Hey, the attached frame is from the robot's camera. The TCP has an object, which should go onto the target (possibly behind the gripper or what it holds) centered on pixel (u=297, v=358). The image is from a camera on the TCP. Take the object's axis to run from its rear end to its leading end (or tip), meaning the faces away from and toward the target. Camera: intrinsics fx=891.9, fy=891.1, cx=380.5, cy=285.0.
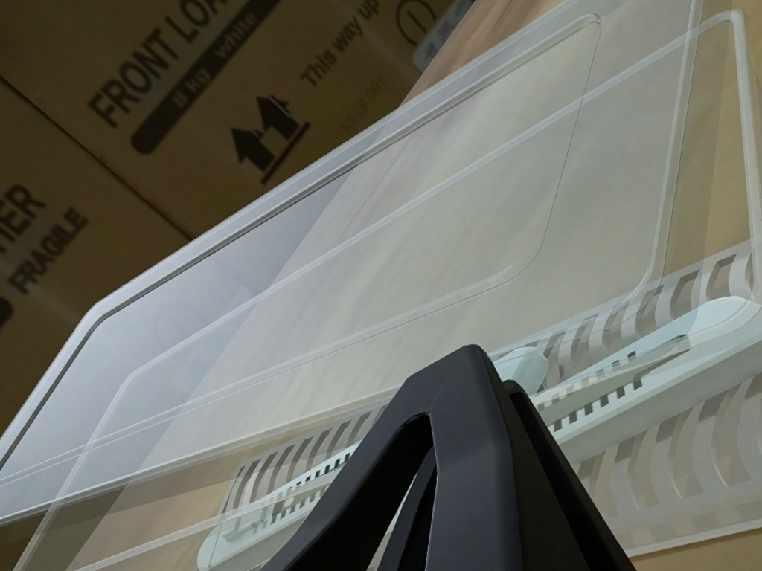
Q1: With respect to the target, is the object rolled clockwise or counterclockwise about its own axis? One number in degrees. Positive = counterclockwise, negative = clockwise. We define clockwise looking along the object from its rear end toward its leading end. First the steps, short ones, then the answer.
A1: Across its leading end, its midline runs from (150, 502) to (315, 191)
Matched to the target, that would run from (163, 497) to (303, 199)
So it's rolled about 6° clockwise
So: -6

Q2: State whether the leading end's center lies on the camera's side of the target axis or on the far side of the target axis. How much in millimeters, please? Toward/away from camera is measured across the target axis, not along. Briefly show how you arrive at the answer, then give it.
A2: Leading end at (244, 325), target at (297, 358)
Gap along the axis ≈ 21.2 mm
Pushed straight on, it lands at (298, 370)
Its miss has a component of 8.9 px towards the camera
Scale that way ≈ 1.27 px/mm
Offset = 8.9 / 1.27 = 7.0 mm
So: 7.0 mm to the camera's side

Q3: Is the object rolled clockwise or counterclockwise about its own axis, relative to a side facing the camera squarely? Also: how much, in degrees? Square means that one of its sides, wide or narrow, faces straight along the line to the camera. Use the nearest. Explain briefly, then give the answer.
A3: Across its leading end, its midline runs from (150, 502) to (315, 191)
Square to the camera, that would run from (108, 487) to (372, 172)
So it's rolled about 34° counterclockwise
So: 34 deg counterclockwise

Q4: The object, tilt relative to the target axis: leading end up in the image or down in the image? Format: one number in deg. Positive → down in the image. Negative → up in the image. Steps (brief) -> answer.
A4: Leading end at (244, 325)
10 mm back along its center line: (217, 303)
If it were straight, that would be at (217, 302)
The difference has a component of 0.4 px down in the image
At about 3.67 px/mm, that's 0.4 / 3.67 = 0.1 mm
Its rear end leans asin(0.1 / 10) = 1° that way, so its leading end points up in the image
So: -1

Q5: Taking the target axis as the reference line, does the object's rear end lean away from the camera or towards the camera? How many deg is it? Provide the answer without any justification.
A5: 1 deg towards

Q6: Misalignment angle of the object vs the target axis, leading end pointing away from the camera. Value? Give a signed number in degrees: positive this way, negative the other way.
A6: 1

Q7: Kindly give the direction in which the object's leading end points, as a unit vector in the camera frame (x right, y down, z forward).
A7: [0.68, 0.62, 0.39]

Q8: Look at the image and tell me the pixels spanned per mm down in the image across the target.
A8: 3.4

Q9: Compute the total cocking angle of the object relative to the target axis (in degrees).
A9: 1
